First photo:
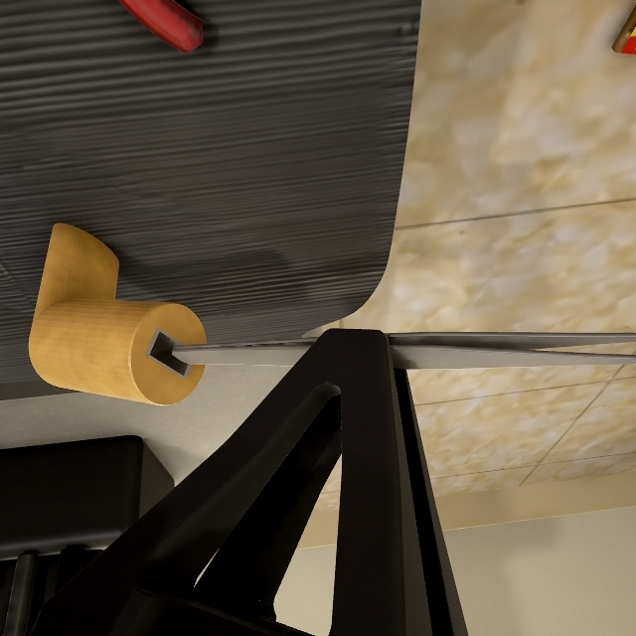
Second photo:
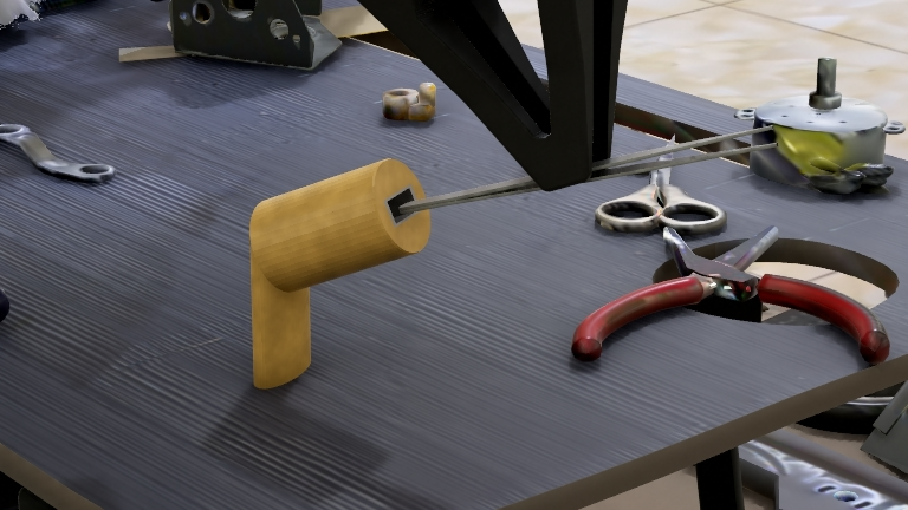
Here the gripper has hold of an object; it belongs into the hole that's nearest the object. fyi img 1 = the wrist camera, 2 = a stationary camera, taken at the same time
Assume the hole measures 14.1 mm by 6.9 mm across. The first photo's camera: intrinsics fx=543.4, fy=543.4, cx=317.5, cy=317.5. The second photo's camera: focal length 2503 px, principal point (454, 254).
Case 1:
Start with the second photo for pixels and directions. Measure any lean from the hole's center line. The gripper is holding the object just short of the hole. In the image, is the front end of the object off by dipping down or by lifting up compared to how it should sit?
up
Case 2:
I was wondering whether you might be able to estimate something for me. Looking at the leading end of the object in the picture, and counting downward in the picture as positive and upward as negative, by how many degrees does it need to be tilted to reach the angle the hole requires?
+6°
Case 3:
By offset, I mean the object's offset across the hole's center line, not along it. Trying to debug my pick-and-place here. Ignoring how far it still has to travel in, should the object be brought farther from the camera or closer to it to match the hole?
Farther
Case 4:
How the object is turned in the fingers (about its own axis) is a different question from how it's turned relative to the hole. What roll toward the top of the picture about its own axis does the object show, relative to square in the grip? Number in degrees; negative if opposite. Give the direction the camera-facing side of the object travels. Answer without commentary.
-1
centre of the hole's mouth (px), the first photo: (172, 354)
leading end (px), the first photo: (177, 354)
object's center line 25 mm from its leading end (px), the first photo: (252, 353)
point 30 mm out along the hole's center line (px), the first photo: (259, 363)
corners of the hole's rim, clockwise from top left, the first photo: (159, 331), (192, 353), (183, 375), (149, 354)
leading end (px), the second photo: (402, 208)
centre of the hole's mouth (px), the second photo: (402, 205)
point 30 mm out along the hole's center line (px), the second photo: (490, 177)
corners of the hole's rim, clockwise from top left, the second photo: (387, 201), (409, 187), (418, 209), (396, 223)
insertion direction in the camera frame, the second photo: [-0.82, 0.26, 0.50]
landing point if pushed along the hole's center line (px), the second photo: (401, 208)
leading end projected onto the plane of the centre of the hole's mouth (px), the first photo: (176, 354)
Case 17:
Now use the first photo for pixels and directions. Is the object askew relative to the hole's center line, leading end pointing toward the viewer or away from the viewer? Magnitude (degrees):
3 degrees toward
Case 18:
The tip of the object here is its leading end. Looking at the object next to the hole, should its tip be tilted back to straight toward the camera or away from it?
Its tip should be tilted back away from the camera.
